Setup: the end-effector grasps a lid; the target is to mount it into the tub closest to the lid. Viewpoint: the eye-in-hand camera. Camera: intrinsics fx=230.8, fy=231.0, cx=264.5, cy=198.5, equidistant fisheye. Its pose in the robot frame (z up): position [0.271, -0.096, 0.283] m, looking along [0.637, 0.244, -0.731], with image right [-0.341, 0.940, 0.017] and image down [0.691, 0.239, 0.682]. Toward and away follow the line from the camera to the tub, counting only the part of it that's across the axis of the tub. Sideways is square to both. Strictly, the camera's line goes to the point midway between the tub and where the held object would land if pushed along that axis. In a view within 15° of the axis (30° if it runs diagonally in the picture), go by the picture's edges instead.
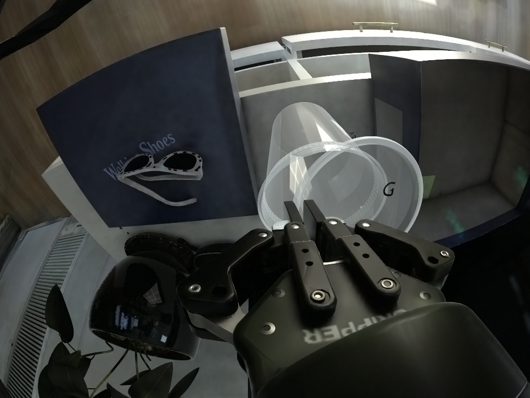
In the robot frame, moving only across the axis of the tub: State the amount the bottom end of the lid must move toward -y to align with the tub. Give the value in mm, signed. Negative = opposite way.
18.0
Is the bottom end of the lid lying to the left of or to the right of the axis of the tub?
Right
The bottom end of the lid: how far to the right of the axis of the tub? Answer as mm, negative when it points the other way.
28.1
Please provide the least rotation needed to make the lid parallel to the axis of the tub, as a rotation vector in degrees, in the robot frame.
[-3, 15, 0]
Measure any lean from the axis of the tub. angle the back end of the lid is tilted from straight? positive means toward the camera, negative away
+13°
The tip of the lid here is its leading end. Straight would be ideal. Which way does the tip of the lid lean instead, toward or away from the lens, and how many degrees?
Away from the lens, 13°
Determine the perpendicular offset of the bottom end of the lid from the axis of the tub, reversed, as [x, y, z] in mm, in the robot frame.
[21.6, -18.0, 0.0]
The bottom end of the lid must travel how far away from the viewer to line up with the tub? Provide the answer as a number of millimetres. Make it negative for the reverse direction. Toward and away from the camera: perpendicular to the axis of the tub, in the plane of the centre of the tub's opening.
1.6
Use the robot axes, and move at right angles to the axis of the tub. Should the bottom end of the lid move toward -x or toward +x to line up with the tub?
+x
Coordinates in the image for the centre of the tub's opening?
[325, 205]
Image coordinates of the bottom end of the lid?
[360, 206]
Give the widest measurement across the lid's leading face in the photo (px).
127
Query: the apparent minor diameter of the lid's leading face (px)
100
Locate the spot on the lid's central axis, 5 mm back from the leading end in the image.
[363, 210]
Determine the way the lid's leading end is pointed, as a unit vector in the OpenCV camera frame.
[-0.05, -0.46, 0.89]
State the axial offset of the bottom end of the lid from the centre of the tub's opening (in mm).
16.7
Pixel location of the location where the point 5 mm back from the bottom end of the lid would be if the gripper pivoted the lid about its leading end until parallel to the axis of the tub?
[362, 211]
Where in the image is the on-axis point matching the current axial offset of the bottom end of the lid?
[329, 219]
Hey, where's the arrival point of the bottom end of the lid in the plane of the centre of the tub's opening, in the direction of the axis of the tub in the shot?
[355, 193]
